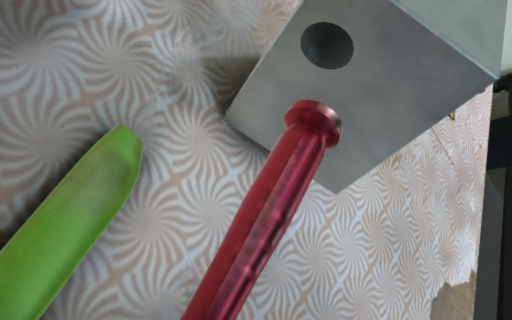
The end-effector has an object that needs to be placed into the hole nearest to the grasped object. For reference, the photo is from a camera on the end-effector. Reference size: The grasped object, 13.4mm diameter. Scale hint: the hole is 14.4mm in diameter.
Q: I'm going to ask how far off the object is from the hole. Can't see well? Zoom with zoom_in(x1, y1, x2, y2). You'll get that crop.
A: zoom_in(150, 0, 460, 310)
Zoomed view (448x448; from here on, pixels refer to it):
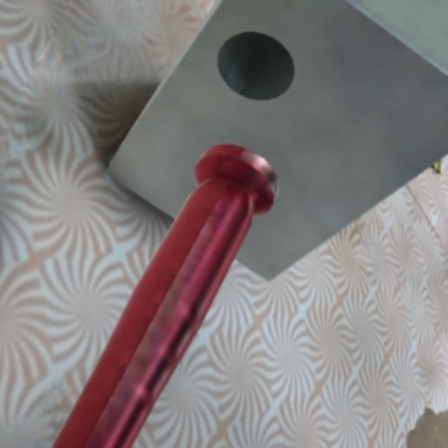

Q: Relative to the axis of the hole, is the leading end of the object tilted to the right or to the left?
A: Right

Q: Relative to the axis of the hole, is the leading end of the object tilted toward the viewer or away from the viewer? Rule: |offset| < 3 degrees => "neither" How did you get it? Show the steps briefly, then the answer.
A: If it were straight, the object would be seen about 45° from end-on
It's seen about 50° from end-on
Its back end leans 50 - 45 = 5° away from the viewer, so its leading end points toward the viewer
Answer: Toward

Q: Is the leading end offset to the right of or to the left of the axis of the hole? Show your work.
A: Leading end at (241, 172), hole at (255, 67)
Gap along the axis ≈ 25.5 mm
Pushed straight in, it lands at (282, 80)
Its miss has a component of 30.2 px to the right
Scale that way ≈ 5.5 px/mm
Offset = 30.2 / 5.5 = 5.5 mm
Answer: Right

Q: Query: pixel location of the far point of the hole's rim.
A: (242, 96)

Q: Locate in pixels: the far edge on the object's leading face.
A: (229, 195)

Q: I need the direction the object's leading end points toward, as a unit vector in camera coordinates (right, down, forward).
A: [0.44, -0.73, 0.53]

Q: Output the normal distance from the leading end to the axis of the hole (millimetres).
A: 5.5 mm
